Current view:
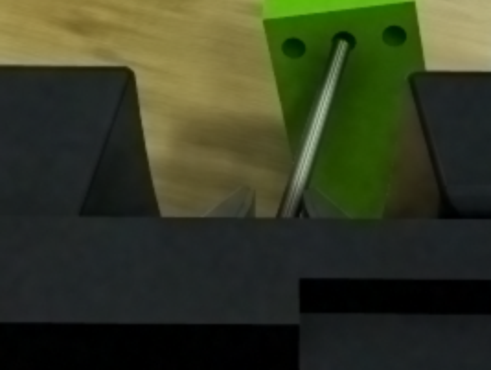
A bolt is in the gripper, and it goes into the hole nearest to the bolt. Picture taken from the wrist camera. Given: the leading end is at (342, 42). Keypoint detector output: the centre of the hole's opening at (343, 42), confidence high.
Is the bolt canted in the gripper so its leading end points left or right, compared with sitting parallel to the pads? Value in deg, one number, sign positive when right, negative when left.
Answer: +18
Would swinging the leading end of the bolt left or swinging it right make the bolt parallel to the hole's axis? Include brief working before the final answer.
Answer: Leading end at (342, 42)
30 mm back along its center line: (302, 170)
If it were straight, that would be at (344, 145)
The difference has a component of 43.0 px left
At about 5.22 px/mm, that's 43.0 / 5.22 = 8.2 mm
Its back end leans asin(8.2 / 30) = 16° that way, so its leading end points right
So: Left
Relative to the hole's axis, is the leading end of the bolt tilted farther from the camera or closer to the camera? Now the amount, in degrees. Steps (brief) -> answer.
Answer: If it were straight, the bolt would be seen about 37° from end-on
It's seen about 55° from end-on
Its back end leans 55 - 37 = 18° farther from the camera, so its leading end points closer to the camera
So: 18 deg closer
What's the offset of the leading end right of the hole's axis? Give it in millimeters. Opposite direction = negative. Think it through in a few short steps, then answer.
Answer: Leading end at (342, 42), hole at (343, 42)
Gap along the axis ≈ 0.7 mm
Pushed straight in, it lands at (342, 40)
Its miss has a component of 1.2 px left
Scale that way ≈ 4.41 px/mm
Offset = 1.2 / 4.41 = 0.3 mm
So: -0.3
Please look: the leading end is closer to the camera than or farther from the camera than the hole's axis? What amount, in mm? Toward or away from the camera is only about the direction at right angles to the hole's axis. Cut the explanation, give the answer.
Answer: 0.3 mm closer
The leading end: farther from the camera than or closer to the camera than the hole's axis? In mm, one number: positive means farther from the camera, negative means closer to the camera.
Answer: -0.3
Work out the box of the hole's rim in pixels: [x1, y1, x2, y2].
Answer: [331, 31, 355, 52]
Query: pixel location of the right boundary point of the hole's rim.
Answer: (356, 42)
